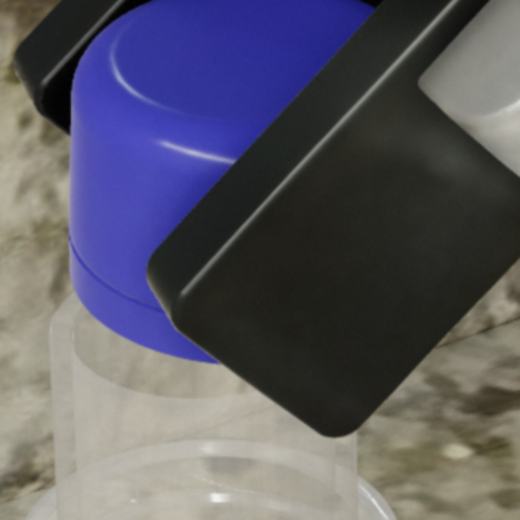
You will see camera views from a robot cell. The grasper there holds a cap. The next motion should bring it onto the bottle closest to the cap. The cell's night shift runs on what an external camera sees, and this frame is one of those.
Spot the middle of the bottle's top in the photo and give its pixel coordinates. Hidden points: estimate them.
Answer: (201, 330)
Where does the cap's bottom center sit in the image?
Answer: (255, 268)
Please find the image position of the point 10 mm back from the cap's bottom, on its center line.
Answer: (254, 161)
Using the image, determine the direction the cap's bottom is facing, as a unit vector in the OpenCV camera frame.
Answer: [0.03, 0.85, 0.52]
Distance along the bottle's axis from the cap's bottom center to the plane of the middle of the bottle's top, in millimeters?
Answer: 8.5 mm
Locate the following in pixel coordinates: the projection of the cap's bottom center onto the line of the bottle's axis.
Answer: (198, 240)
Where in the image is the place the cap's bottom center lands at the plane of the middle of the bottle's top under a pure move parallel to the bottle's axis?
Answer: (257, 359)
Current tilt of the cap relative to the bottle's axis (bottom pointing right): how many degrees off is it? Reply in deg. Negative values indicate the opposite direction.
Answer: -1
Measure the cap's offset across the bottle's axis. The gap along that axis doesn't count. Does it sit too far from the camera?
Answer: No.
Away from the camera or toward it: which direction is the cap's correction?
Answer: Away from the camera.
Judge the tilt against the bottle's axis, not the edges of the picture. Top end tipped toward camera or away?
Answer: toward
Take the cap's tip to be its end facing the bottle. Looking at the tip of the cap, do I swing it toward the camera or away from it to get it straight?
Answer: Toward
